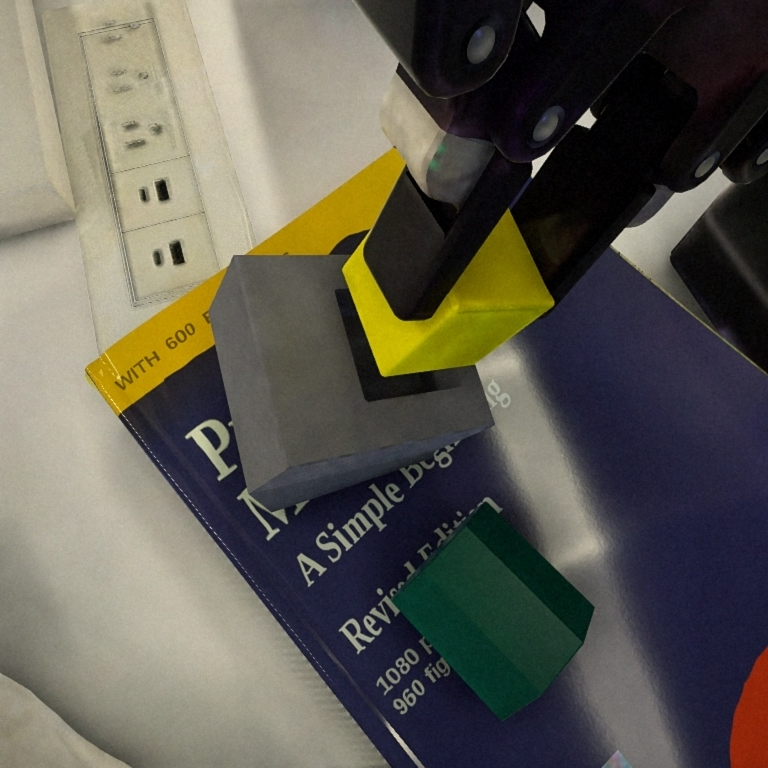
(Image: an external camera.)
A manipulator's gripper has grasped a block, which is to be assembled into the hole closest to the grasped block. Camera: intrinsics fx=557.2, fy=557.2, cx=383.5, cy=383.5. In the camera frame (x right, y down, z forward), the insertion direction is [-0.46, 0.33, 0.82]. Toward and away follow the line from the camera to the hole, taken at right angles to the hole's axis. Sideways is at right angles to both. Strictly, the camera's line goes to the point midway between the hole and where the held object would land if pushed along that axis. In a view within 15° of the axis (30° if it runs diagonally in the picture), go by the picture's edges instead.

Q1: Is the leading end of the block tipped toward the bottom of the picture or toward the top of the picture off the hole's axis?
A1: Down
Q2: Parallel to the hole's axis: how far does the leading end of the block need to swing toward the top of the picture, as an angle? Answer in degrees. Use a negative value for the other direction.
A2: 3
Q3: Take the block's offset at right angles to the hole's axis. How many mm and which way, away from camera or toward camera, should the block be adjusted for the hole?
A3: 0.9 mm away from the camera.
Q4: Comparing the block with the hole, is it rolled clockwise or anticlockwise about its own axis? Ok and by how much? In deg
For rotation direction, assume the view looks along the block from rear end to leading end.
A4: 1° anticlockwise
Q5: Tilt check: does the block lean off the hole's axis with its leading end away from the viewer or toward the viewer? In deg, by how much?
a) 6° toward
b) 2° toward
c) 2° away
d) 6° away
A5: a
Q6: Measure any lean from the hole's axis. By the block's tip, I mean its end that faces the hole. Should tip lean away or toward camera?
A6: away
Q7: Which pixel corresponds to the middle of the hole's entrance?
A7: (400, 339)
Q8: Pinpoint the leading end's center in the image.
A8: (409, 318)
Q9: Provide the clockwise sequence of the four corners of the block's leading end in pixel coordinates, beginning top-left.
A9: (339, 268), (433, 269), (474, 366), (380, 378)
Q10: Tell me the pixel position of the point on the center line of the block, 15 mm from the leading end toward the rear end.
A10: (442, 285)
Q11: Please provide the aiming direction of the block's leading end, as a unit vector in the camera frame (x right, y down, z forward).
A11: [-0.48, 0.42, 0.77]
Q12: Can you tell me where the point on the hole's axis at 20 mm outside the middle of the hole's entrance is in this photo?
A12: (441, 305)
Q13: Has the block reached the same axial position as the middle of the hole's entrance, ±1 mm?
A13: No
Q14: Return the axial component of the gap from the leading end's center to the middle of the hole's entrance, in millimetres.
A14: 9.0
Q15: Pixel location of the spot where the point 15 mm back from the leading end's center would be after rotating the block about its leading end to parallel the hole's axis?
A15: (441, 290)
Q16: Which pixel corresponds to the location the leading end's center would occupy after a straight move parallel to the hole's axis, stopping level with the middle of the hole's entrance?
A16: (392, 333)
